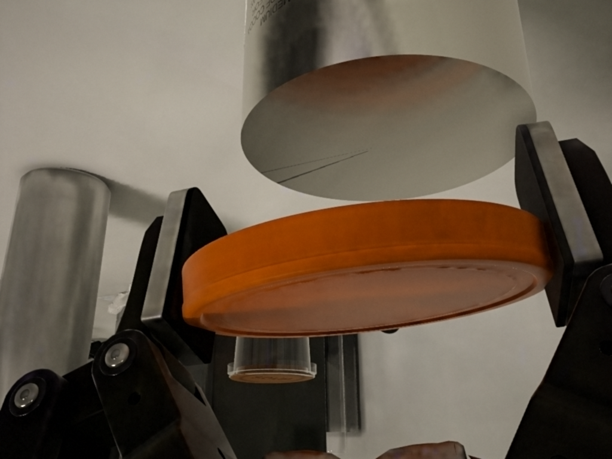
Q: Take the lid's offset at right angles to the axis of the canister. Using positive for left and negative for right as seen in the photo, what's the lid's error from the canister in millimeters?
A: +7.0 mm
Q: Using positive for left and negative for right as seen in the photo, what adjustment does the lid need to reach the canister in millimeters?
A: -7.0 mm
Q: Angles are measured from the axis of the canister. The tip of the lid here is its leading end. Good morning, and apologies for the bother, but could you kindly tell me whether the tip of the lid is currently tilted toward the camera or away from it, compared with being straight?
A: Toward
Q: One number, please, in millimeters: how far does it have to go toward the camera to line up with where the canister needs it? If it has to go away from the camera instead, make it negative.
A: -9.2 mm
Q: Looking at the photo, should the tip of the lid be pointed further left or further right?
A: It should be pointed further right.
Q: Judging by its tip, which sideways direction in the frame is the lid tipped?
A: Left
